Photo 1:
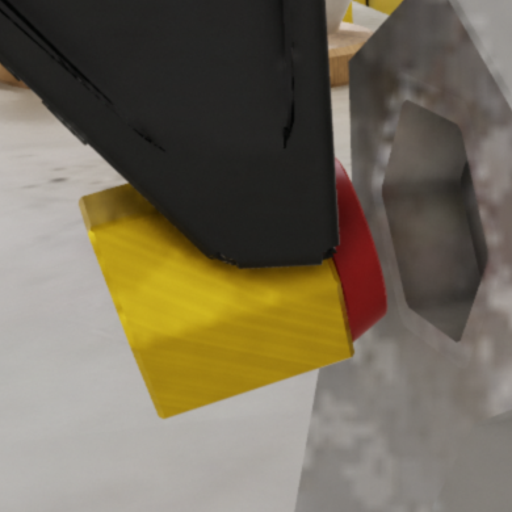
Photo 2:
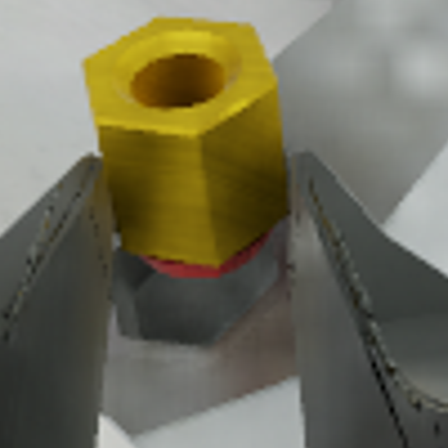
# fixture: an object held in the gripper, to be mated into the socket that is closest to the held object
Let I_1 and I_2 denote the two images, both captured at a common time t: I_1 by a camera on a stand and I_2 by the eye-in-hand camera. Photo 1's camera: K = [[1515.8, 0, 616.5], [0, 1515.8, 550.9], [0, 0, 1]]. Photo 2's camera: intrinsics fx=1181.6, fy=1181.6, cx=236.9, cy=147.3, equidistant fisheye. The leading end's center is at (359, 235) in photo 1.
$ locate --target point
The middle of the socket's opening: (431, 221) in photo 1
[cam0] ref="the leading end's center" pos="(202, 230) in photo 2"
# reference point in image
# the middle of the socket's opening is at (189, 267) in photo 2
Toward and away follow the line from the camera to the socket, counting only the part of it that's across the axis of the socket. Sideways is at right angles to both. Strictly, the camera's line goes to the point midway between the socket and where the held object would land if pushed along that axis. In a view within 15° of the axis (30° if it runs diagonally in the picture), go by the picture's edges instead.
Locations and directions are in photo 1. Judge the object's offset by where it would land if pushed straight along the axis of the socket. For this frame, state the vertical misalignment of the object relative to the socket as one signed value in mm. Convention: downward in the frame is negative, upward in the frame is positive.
-0.6 mm
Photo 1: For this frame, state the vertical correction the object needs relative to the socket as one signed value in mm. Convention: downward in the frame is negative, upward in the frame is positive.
+0.6 mm
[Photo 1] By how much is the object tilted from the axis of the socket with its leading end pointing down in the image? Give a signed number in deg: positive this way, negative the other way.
-11
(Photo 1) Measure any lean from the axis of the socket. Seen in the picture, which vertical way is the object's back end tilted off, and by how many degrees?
Down, 11°
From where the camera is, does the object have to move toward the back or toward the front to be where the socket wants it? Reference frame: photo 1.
front
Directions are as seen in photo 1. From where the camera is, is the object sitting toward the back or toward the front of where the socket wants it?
back
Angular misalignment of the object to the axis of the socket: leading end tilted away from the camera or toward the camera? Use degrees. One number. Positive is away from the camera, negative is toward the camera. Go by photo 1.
-14
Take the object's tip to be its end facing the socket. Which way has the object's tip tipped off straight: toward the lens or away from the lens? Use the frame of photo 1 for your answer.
Toward the lens, by 14°.
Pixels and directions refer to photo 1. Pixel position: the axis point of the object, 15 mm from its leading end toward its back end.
(227, 276)
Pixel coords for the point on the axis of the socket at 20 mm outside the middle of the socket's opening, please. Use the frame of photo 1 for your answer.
(256, 240)
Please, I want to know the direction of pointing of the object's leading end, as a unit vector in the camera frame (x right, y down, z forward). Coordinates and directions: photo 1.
[0.91, -0.34, 0.23]
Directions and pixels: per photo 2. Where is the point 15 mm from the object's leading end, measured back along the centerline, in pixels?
(188, 145)
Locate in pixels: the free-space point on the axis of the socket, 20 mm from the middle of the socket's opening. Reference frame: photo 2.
(133, 185)
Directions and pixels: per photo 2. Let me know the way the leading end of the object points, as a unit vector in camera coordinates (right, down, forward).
[0.09, 0.76, 0.64]
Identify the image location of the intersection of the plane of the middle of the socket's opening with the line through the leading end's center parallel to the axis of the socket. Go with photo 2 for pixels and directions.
(219, 257)
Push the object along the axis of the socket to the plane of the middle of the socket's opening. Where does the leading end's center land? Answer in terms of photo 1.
(416, 229)
